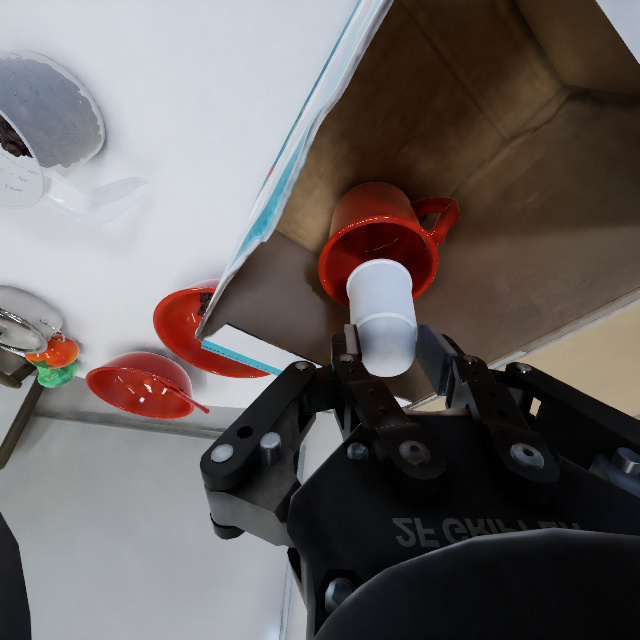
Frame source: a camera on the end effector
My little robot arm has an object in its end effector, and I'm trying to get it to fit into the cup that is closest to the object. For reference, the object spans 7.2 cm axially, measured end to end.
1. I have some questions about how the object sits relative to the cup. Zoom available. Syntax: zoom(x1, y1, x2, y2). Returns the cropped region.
zoom(260, 150, 520, 410)
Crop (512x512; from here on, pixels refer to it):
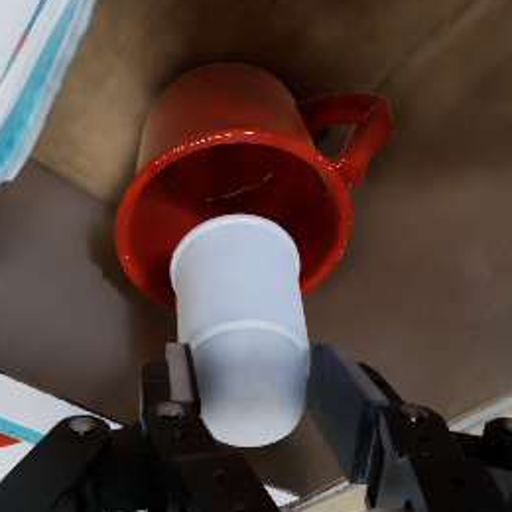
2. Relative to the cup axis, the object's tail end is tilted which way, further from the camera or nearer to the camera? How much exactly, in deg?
nearer, 4.9 degrees
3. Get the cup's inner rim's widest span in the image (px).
218 px
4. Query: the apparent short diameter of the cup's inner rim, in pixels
170 px
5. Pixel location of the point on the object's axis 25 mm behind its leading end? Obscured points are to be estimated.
(238, 311)
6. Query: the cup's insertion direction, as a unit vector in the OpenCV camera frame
[0.07, -0.73, 0.68]
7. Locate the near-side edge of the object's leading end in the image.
(228, 212)
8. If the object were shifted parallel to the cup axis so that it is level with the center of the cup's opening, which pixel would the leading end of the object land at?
(230, 233)
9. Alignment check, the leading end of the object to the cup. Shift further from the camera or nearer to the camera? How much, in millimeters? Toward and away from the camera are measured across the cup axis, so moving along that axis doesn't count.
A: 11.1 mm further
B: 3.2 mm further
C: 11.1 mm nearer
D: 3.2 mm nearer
B
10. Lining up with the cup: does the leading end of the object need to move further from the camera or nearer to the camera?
further
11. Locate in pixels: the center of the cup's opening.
(230, 240)
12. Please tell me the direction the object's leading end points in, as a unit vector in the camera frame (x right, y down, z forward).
[0.08, -0.67, 0.74]
